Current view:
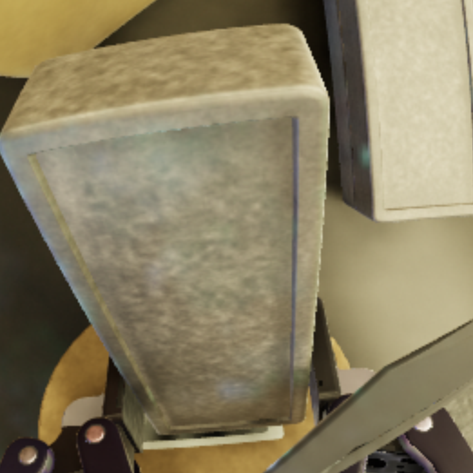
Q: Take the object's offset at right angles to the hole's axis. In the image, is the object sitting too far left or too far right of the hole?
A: Right
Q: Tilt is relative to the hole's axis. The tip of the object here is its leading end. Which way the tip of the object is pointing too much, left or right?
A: It points too much to the right.
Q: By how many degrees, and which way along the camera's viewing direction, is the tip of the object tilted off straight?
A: 4° away from the camera
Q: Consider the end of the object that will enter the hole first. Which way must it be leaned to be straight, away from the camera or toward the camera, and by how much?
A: Toward the camera, 4°
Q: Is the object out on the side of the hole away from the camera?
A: No
